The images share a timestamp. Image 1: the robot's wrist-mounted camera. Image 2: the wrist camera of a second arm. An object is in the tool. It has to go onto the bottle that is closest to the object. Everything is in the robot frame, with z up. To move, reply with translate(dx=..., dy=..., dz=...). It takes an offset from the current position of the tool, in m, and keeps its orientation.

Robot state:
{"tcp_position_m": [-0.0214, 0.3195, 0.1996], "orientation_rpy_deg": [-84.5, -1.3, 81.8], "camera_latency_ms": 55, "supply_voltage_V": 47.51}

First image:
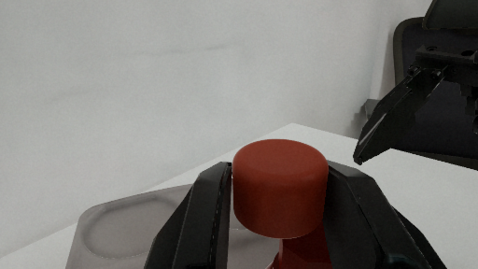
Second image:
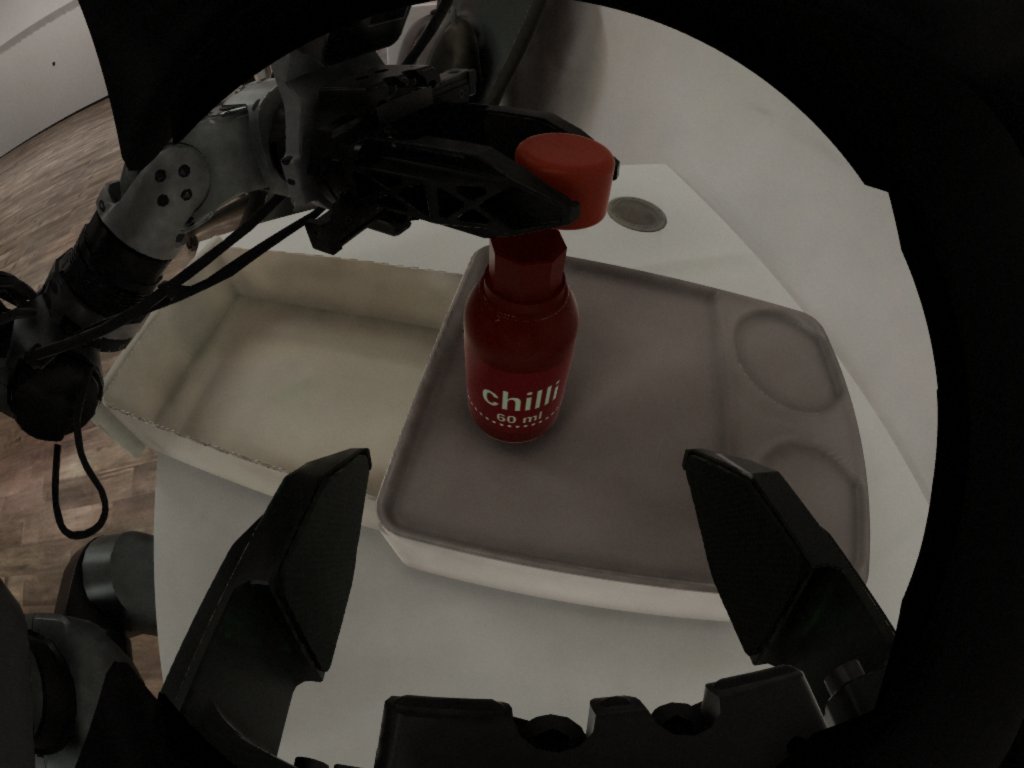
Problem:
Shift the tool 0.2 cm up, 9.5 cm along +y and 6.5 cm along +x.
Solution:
translate(dx=0.0650, dy=0.0950, dz=0.0020)
